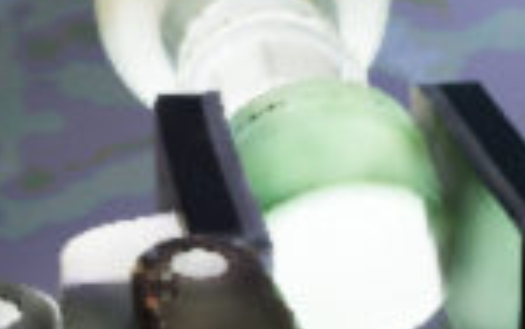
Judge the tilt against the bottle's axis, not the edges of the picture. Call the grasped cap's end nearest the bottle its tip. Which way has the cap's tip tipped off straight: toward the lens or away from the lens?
Toward the lens, by 15°.

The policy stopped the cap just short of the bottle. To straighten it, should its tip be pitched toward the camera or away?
Its tip should be pitched away from the camera.

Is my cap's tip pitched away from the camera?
No.

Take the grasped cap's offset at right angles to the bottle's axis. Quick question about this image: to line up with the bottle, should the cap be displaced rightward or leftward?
It should be displaced leftward.

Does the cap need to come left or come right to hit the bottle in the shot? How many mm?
Left, 2.8 mm

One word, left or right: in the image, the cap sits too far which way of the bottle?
right
